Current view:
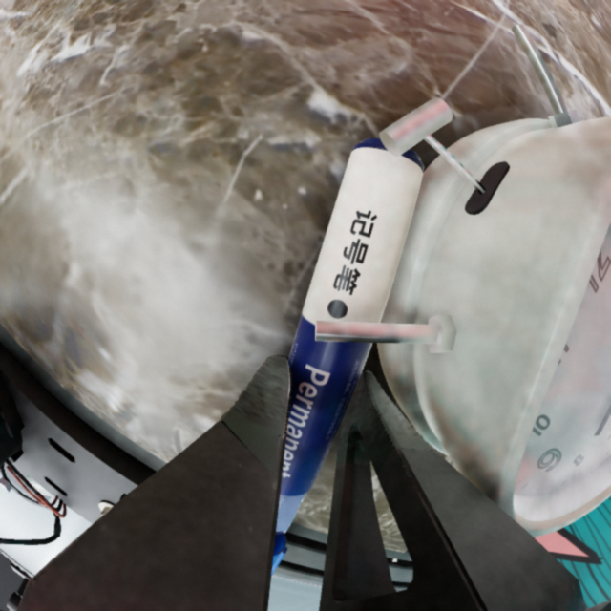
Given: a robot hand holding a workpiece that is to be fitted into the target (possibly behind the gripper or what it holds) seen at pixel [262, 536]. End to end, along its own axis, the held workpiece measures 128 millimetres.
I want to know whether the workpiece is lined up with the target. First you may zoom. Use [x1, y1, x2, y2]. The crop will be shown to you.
[190, 390, 380, 580]
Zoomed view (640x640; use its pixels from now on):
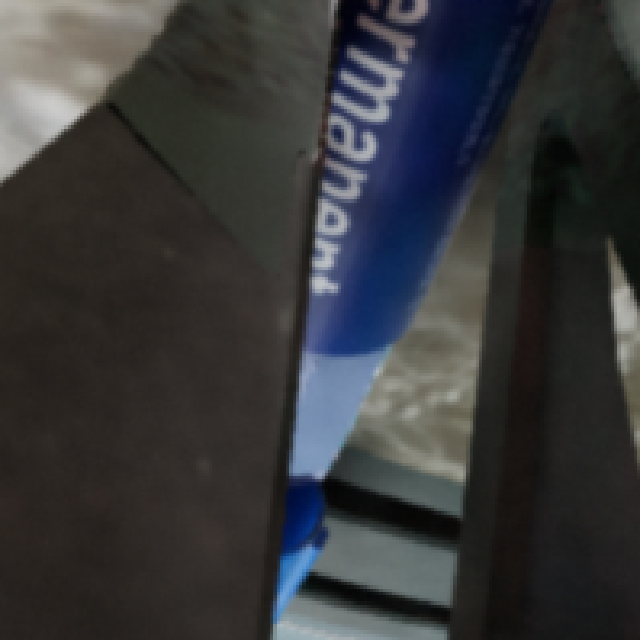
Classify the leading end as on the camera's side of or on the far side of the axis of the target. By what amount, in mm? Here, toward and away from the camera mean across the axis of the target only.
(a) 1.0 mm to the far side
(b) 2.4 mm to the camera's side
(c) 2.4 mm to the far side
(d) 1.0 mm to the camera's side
c
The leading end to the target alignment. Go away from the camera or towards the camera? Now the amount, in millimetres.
Towards, 2.4 mm
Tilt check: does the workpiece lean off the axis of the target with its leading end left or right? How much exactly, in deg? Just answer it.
Right, 1.0°
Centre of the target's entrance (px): (243, 491)
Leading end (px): (267, 427)
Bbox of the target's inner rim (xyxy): [164, 430, 319, 556]
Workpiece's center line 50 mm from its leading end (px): (385, 117)
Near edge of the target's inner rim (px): (216, 549)
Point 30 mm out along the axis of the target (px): (303, 354)
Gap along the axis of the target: 12.1 mm
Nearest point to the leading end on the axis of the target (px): (264, 442)
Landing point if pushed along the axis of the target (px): (245, 476)
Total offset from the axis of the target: 2.4 mm
